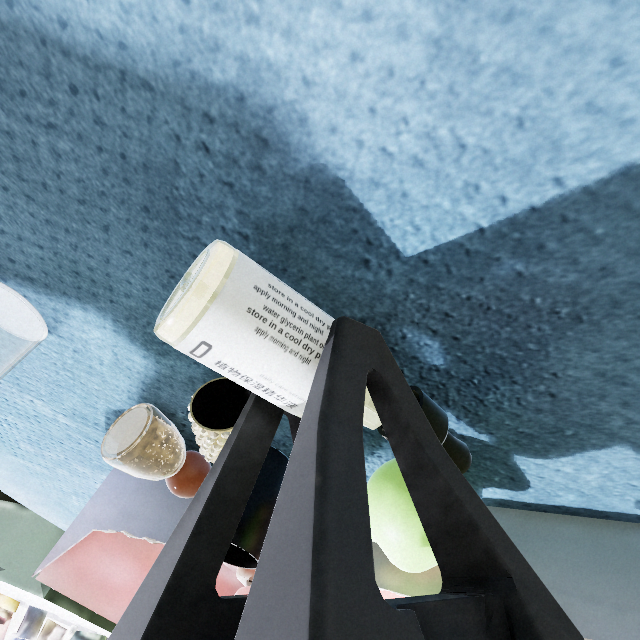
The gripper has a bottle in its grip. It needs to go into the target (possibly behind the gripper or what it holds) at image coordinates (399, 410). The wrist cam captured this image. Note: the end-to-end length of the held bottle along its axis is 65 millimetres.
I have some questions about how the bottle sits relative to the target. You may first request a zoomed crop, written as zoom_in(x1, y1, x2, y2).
zoom_in(210, 250, 440, 480)
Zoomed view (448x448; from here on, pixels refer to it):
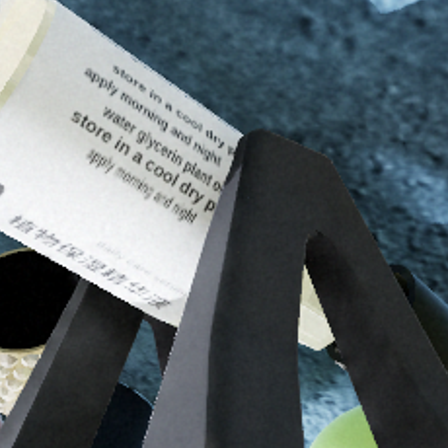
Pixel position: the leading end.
x=327, y=307
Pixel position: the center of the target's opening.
x=368, y=312
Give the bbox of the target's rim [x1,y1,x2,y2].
[330, 271, 408, 356]
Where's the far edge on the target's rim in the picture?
x=347, y=295
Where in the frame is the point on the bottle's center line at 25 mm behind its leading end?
x=201, y=226
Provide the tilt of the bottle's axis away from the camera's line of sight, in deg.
54
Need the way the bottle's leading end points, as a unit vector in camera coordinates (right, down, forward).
[0.75, 0.53, 0.39]
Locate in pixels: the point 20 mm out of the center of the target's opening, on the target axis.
x=278, y=234
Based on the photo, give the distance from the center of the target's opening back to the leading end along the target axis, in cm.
0.63
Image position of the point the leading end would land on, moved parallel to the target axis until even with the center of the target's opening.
x=354, y=330
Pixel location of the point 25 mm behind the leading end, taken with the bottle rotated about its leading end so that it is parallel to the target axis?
x=208, y=206
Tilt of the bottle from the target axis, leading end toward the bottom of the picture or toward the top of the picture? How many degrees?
6° up
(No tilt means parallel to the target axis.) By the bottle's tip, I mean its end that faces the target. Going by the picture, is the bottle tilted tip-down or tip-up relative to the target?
tip-up
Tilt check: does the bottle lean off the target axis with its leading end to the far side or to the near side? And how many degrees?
6° to the far side
